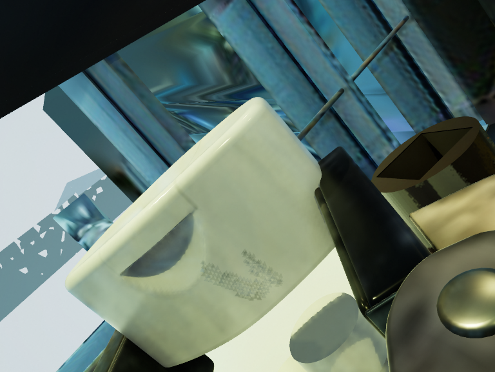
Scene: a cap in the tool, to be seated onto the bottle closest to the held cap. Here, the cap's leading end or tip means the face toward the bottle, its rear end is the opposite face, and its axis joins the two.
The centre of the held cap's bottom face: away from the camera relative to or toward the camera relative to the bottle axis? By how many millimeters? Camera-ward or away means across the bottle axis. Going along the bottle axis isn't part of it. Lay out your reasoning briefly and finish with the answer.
Leading end at [249, 273], bottle at [321, 324]
Gap along the axis ≈ 21.6 mm
Pushed straight on, it lands at [320, 349]
Its miss has a component of 16.4 px toward the camera
Scale that way ≈ 2.91 px/mm
Offset = 16.4 / 2.91 = 5.6 mm
Answer: toward, 5.6 mm
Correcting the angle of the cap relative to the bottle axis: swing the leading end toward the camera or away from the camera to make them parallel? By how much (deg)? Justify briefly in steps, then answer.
If it were straight, the cap would be seen about 70° from end-on
It's seen about 67° from end-on
Its rear end leans 70 - 67 = 3° toward the camera, so its leading end points away from the camera
Answer: toward, 3°
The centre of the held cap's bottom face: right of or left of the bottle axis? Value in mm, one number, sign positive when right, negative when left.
-3.6
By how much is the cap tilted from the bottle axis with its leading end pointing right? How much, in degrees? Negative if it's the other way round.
+3
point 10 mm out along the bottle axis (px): [291, 292]
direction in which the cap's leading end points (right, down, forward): [0.67, 0.70, 0.24]
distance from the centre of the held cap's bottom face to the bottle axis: 6.7 mm
